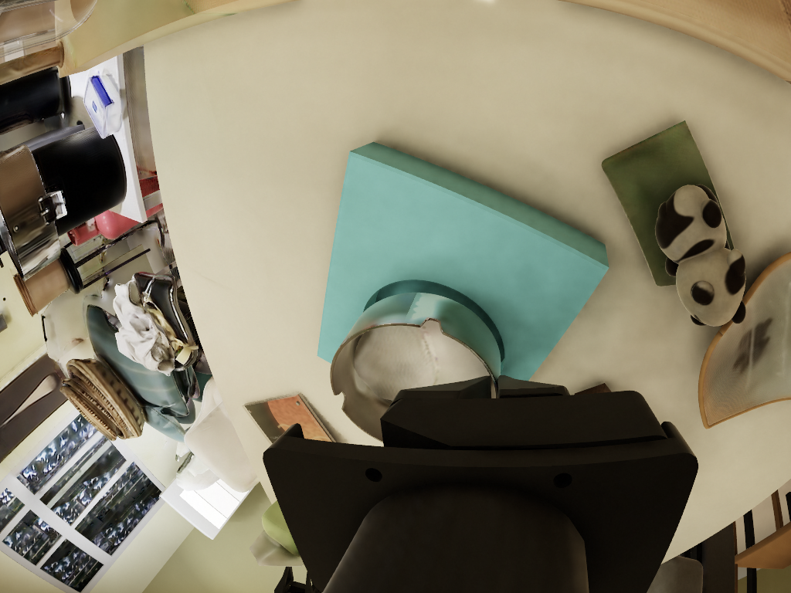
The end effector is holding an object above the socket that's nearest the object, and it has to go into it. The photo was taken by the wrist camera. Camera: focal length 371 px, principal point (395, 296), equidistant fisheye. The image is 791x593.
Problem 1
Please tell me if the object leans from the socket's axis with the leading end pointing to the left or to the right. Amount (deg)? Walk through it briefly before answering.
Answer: Leading end at (423, 359)
20 mm back along its center line: (415, 383)
If it were straight, that would be at (409, 385)
The difference has a component of 4.9 px to the right
At about 2.03 px/mm, that's 4.9 / 2.03 = 2.4 mm
Its tail end leans asin(2.4 / 20) = 7° that way, so its leading end points to the left
Final answer: 7 deg left
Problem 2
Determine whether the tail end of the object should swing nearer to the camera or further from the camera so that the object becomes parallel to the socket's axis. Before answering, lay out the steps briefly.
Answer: If it were straight, the object would be seen about 47° from end-on
It's seen about 38° from end-on
Its tail end leans 47 - 38 = 9° nearer to the camera, so its leading end points further from the camera
Final answer: further
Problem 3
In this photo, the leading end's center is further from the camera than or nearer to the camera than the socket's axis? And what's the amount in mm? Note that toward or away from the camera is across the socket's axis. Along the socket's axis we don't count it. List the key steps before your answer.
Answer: Leading end at (423, 359), socket at (429, 346)
Gap along the axis ≈ 10.2 mm
Pushed straight in, it lands at (430, 347)
Its miss has a component of 0.5 px further from the camera
Scale that way ≈ 1.28 px/mm
Offset = 0.5 / 1.28 = 0.4 mm
Final answer: 0.4 mm further
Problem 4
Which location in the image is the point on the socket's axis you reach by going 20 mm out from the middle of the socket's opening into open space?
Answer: (415, 370)
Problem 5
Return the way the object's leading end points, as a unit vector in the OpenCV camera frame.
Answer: [0.25, -0.45, 0.86]
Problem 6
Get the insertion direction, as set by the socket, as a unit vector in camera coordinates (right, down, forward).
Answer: [0.41, -0.52, 0.75]
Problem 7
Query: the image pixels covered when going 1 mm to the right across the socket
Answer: 1.8
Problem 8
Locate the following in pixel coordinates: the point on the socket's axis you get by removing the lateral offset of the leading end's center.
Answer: (422, 358)
